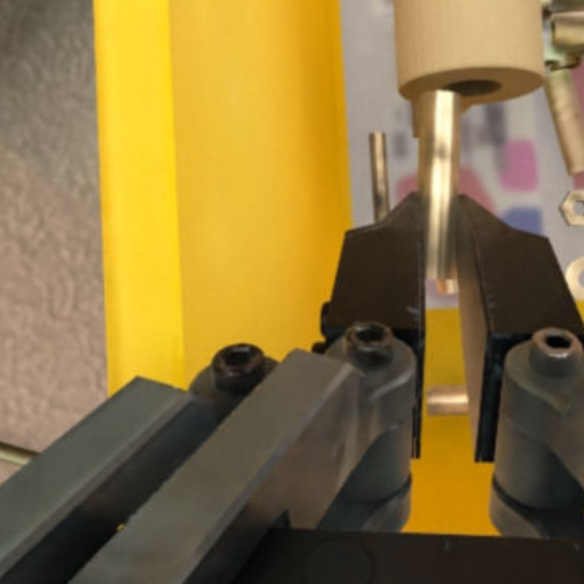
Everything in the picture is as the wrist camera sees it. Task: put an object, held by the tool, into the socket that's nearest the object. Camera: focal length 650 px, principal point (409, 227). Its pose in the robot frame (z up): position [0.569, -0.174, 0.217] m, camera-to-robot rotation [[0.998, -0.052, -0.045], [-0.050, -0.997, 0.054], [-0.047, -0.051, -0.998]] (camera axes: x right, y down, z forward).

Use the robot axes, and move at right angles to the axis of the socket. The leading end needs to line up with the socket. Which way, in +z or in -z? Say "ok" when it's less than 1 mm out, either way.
-z
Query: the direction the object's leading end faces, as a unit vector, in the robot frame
[0.08, 1.00, -0.01]
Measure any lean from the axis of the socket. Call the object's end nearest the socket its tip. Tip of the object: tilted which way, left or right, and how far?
5° to the right
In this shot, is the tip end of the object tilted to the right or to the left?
It's tilted to the right.
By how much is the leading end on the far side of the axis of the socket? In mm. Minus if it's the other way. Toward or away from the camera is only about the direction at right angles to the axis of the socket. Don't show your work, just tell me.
-4.7
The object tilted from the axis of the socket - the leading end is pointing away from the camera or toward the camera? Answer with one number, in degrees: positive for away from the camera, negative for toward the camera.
1
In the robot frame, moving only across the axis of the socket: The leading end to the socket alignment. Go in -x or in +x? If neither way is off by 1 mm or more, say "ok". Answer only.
+x
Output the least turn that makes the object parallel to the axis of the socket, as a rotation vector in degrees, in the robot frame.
[1, 0, 5]
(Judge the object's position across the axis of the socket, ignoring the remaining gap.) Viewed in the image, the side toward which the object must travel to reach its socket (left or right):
Right
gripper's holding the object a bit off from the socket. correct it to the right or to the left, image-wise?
to the right
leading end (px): (440, 96)
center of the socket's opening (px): (470, 88)
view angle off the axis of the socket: 75°
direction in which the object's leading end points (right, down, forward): [0.03, -1.00, 0.06]
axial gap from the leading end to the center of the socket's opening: 2.4 mm
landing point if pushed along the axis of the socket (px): (440, 84)
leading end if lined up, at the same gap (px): (471, 99)
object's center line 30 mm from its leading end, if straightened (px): (448, 243)
